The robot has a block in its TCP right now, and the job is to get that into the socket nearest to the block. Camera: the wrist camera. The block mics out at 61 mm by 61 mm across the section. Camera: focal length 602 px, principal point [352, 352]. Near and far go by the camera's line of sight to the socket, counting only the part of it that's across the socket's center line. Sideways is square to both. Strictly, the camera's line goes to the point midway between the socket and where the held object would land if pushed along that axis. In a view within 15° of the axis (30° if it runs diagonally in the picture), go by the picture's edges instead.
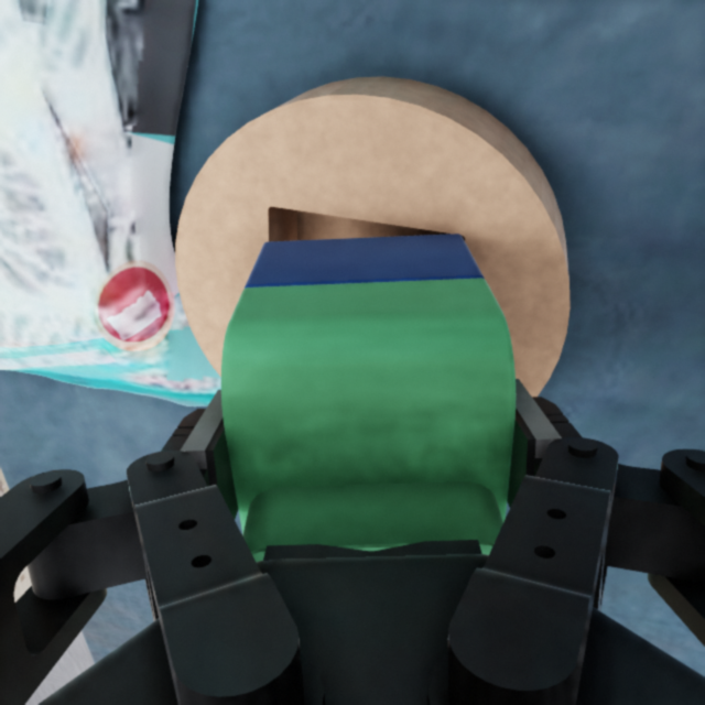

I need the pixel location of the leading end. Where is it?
[365, 326]
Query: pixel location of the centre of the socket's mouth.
[357, 309]
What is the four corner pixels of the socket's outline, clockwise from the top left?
[267, 206], [465, 235], [437, 401], [271, 367]
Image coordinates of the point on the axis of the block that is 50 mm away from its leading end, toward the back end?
[368, 409]
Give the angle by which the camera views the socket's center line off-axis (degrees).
32°
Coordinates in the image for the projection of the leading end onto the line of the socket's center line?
[350, 323]
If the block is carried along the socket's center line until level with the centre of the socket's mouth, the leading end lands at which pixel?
[372, 312]
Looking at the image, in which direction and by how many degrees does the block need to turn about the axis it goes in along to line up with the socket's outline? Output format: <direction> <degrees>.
clockwise 6
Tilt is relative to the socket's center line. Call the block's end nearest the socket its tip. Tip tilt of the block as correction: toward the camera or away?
As correction, the tip should be tilted 11° toward the camera.
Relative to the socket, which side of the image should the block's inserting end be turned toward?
Right
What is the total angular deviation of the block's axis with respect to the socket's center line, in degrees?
15°
